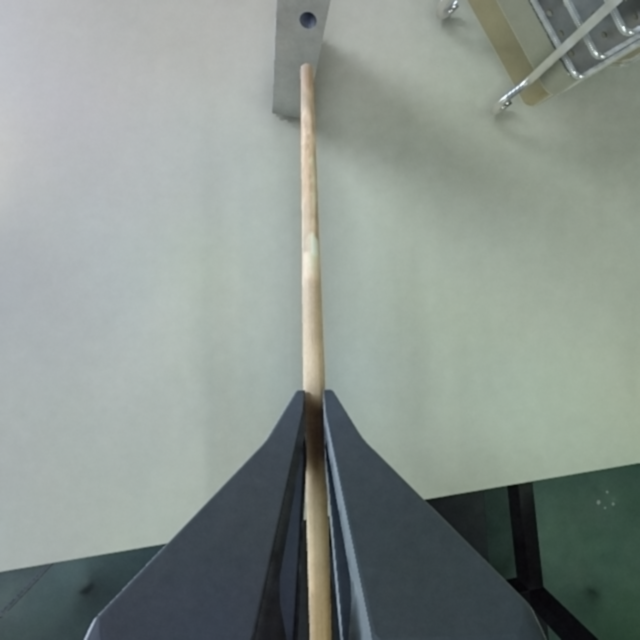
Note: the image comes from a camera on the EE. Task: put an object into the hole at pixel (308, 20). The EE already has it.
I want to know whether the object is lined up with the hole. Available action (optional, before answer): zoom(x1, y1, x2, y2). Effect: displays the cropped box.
zoom(240, 0, 390, 150)
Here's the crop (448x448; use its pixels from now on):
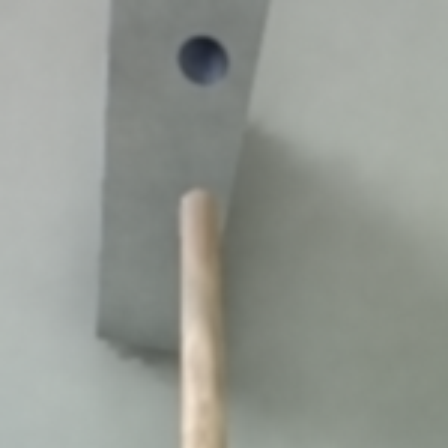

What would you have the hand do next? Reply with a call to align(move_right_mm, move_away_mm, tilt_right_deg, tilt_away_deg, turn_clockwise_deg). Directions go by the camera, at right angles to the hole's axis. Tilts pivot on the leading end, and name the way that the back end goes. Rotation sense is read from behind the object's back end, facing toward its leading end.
align(-0.2, -8.9, -4, -1, 0)

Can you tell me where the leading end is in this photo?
[199, 202]

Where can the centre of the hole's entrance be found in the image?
[203, 61]

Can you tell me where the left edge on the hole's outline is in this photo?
[177, 58]

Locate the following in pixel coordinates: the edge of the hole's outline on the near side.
[204, 35]

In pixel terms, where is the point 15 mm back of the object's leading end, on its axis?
[202, 329]

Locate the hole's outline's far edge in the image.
[202, 85]

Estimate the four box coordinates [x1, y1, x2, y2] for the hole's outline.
[177, 35, 228, 85]

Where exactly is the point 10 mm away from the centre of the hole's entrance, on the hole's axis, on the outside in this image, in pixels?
[199, 150]

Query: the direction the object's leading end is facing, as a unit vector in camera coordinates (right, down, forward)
[-0.03, -1.00, 0.00]

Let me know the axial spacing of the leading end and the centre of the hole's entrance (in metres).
0.0082 m

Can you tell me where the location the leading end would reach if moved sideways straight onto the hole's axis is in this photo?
[200, 134]

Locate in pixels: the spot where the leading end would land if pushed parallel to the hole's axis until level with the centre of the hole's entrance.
[202, 134]
